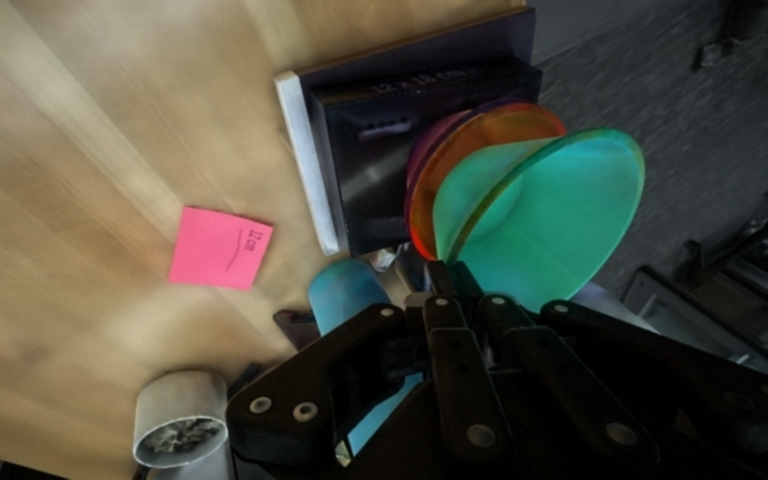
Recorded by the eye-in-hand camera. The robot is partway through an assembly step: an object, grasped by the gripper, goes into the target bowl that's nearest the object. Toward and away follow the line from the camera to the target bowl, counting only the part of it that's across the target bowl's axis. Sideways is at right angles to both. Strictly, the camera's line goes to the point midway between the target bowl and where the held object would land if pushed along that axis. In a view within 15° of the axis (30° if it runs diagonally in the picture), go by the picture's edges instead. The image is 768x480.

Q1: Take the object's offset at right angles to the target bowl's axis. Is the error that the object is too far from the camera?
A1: No
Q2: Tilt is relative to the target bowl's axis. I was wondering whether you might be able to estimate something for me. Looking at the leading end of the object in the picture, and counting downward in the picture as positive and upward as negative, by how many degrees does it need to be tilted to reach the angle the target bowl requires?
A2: -3°
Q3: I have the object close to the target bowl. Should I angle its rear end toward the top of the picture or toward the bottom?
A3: Bottom
